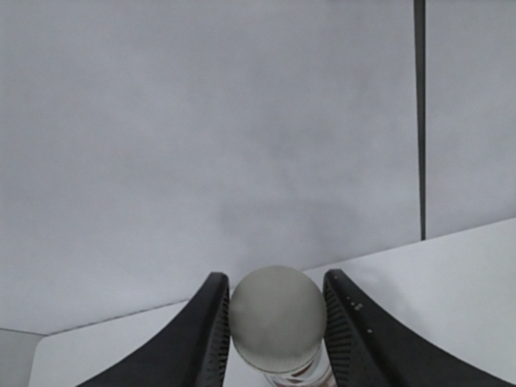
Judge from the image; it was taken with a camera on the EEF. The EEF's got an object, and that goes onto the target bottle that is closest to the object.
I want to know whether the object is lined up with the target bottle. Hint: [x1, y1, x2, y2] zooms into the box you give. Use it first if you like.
[170, 207, 350, 387]
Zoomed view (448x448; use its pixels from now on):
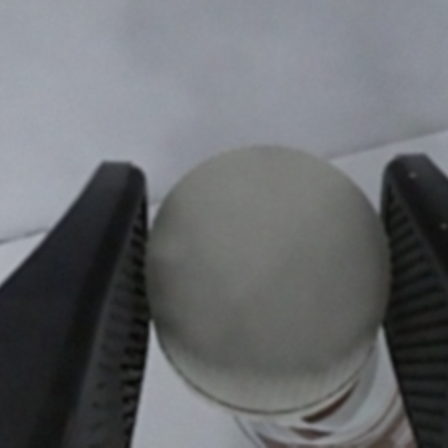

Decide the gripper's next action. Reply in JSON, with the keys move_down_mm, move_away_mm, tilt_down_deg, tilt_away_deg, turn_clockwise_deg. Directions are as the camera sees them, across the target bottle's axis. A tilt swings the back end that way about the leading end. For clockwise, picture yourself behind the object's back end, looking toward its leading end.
{"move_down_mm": 4.4, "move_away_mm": -2.5, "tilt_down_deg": 20, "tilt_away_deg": 15, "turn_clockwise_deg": 0}

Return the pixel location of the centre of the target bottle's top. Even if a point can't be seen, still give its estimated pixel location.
[292, 343]

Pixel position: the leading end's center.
[265, 297]

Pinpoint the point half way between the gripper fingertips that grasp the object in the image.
[264, 210]

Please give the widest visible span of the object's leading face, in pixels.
232

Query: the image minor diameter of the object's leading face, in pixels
225

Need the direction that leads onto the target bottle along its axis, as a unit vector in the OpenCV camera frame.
[0.38, 0.46, 0.80]

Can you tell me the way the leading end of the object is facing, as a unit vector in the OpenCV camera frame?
[0.02, 0.67, 0.74]

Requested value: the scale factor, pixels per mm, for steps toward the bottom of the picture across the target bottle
7.4

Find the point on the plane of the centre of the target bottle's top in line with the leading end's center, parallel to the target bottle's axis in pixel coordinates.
[286, 307]

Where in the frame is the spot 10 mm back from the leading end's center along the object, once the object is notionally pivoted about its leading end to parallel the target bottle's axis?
[238, 286]
